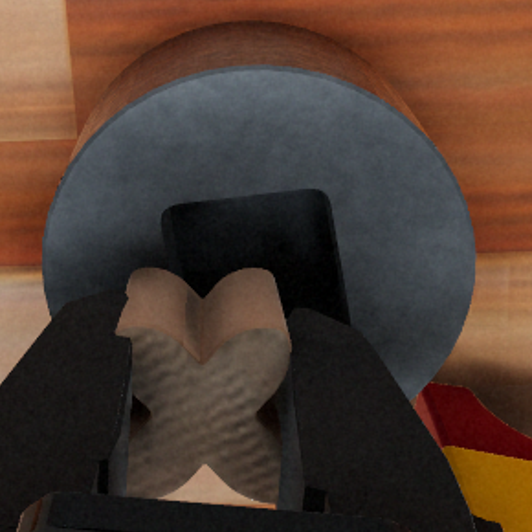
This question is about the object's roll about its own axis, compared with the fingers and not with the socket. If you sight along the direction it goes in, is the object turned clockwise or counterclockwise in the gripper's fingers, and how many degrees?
Counterclockwise, 6 degrees

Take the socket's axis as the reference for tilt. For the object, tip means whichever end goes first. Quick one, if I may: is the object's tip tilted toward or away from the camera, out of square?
Away

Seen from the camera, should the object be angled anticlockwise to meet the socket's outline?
Yes

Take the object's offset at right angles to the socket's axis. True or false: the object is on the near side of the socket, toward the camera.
False

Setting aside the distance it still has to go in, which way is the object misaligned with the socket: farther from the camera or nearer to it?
Farther

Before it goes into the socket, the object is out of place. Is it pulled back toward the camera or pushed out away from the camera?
Pushed out

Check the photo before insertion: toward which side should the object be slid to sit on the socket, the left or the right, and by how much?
The right, 9.1 mm
